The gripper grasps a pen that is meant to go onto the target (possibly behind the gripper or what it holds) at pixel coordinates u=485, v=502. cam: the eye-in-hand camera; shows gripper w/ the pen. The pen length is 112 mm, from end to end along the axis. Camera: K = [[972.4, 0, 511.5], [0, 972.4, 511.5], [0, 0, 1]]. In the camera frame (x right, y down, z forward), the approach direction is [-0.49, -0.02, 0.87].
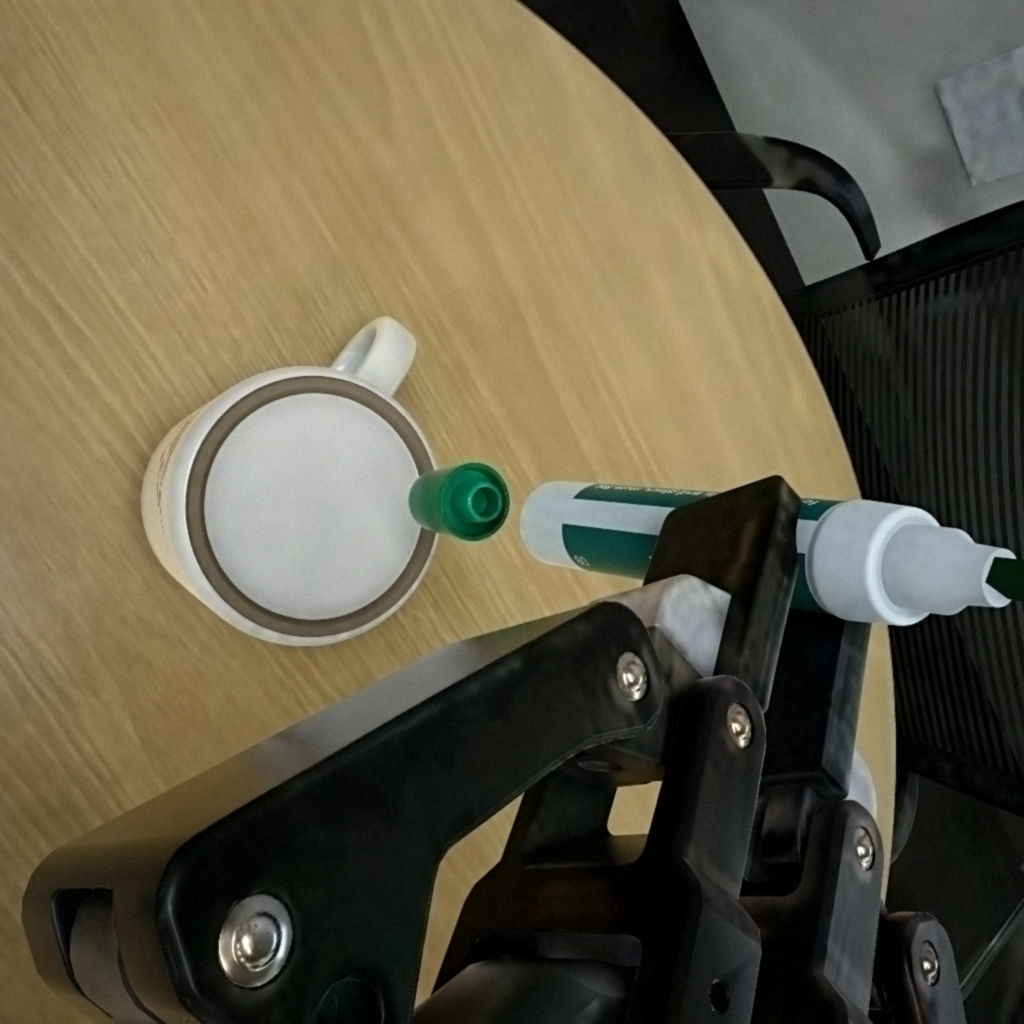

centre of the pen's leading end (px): [554, 522]
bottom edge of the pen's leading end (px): [552, 564]
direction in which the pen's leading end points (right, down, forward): [-0.47, -0.05, 0.88]
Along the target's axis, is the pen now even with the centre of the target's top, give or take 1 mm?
no
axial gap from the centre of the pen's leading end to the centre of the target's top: 2.12 cm
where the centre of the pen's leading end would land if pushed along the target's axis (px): [507, 519]
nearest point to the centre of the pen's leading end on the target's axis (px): [531, 503]
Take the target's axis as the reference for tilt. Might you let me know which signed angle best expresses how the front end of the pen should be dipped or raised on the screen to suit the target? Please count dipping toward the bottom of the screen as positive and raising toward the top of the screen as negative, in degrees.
+1.8°
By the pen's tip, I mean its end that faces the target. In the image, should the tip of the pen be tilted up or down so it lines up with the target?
down
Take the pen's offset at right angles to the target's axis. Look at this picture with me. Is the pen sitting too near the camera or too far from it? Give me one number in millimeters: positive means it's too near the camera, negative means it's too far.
-6.2 mm
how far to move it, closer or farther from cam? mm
closer, 6.2 mm
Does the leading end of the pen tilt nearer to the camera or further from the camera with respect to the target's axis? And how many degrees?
further, 0.8°
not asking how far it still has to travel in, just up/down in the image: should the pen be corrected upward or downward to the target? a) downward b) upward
b
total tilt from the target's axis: 2.0°
